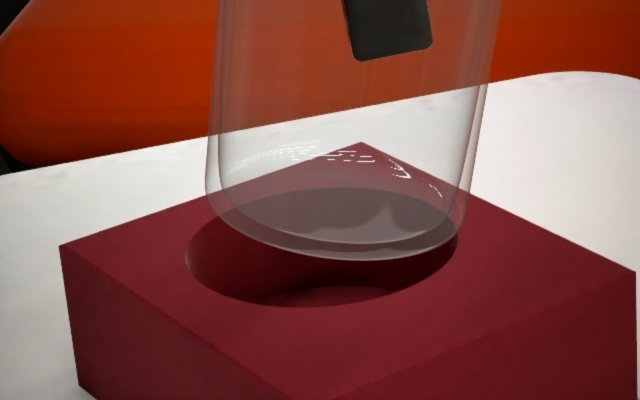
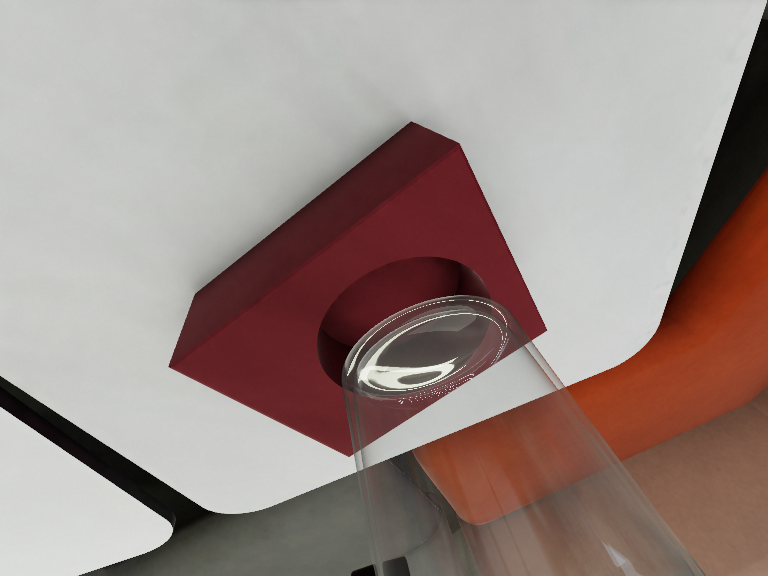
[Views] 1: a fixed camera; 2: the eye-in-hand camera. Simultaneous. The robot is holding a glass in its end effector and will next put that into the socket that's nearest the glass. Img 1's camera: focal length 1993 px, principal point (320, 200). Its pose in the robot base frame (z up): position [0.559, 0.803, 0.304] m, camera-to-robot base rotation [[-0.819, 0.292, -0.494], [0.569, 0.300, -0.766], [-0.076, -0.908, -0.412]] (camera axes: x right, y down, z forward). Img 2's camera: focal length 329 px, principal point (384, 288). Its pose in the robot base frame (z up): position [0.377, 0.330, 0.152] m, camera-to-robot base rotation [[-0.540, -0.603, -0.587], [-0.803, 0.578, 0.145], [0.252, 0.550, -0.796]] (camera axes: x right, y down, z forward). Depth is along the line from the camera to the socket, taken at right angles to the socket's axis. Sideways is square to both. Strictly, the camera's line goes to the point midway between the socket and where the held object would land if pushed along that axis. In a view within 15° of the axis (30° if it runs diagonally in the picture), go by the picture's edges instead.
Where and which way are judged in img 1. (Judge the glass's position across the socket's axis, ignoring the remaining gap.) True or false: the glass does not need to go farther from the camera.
True
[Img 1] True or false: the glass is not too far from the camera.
False
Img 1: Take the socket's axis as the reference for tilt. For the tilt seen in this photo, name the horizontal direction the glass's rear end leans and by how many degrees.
Right, 10°
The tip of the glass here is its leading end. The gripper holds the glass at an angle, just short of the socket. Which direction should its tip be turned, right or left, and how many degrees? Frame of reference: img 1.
Right, 10 degrees
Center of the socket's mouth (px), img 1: (321, 243)
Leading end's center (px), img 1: (333, 209)
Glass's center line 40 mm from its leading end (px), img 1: (349, 83)
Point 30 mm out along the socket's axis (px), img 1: (313, 150)
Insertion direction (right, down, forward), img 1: [0.08, 0.91, 0.41]
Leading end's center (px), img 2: (427, 353)
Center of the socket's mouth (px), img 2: (408, 336)
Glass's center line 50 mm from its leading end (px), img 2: (479, 475)
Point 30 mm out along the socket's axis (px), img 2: (433, 390)
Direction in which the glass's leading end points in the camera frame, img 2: [-0.26, -0.69, 0.68]
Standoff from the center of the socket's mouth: 0.0079 m
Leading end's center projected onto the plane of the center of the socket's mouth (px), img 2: (421, 341)
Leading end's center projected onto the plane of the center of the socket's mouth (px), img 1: (335, 233)
